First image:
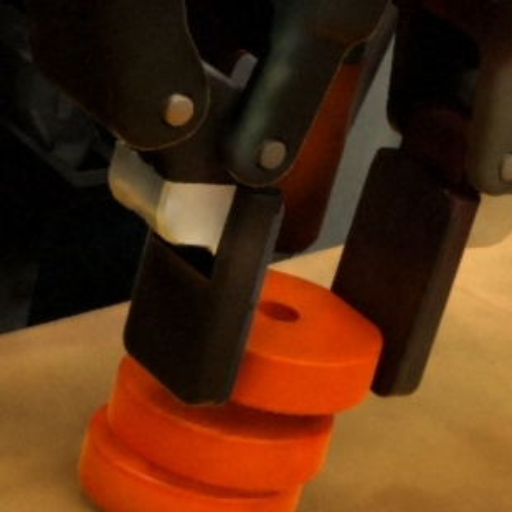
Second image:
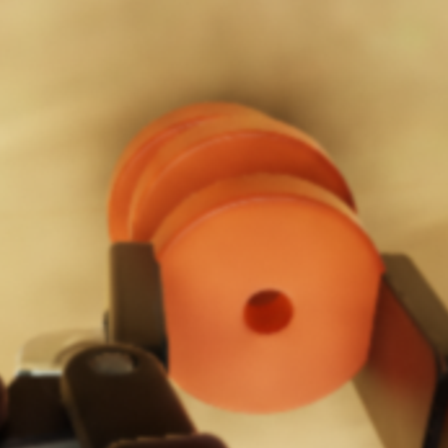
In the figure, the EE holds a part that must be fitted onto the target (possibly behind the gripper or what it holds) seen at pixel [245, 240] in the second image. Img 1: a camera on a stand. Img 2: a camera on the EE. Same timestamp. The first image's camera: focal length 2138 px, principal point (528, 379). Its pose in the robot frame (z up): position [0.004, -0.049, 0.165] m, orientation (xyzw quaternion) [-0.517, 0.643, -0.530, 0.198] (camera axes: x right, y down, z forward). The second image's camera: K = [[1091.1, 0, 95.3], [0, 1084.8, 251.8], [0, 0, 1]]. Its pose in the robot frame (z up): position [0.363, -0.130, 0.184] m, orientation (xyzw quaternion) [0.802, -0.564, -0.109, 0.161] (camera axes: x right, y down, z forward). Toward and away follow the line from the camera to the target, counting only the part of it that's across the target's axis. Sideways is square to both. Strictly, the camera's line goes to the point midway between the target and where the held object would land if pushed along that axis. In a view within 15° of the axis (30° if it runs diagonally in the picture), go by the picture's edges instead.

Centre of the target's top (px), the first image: (229, 387)
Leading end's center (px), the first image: (259, 364)
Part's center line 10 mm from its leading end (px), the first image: (274, 310)
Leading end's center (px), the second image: (256, 282)
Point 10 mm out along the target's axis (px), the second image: (254, 265)
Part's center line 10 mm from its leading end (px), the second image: (265, 310)
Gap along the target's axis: 6 mm
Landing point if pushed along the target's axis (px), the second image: (251, 266)
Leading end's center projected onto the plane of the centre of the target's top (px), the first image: (249, 399)

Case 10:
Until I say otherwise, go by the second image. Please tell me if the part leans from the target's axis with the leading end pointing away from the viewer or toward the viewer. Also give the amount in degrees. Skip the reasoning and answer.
Toward, 1°

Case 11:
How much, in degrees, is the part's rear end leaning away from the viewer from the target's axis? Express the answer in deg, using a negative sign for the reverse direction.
1

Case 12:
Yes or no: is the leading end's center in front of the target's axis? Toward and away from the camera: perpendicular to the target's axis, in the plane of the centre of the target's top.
No

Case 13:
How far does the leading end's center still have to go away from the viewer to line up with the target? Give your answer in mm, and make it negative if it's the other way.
-5
